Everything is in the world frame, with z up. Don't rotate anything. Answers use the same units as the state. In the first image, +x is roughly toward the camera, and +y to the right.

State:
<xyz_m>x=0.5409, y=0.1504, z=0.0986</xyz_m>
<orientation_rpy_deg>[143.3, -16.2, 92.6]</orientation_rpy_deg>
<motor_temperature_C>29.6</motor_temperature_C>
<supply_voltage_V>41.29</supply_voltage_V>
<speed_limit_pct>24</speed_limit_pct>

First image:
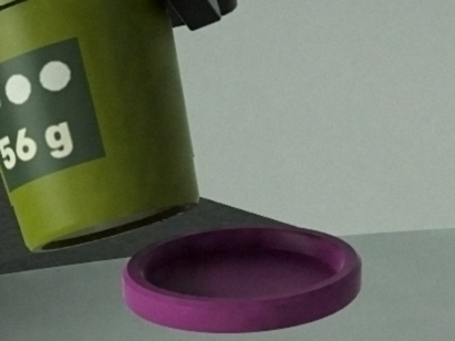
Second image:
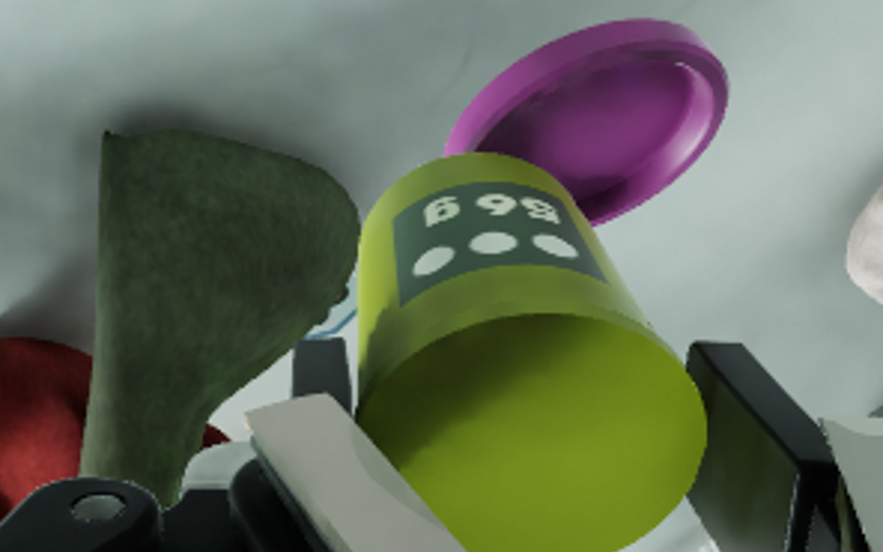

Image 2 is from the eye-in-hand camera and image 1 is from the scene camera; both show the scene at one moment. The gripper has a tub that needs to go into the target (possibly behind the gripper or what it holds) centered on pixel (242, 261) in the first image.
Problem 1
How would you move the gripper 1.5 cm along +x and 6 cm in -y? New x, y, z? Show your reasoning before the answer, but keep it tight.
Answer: Now at x=0.5409, y=0.1504, z=0.0986
Move by x=0.0150, y=-0.0600, z=0.0000
x: 0.5409 + 0.0150 = 0.5559
y: 0.1504 - 0.0600 = 0.0904
z: 0.0986 + 0.0000 = 0.0986
Final answer: x=0.5559, y=0.0904, z=0.0986

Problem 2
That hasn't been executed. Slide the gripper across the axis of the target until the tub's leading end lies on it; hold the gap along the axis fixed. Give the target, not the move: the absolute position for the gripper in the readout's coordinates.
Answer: x=0.5350, y=0.1755, z=0.0986
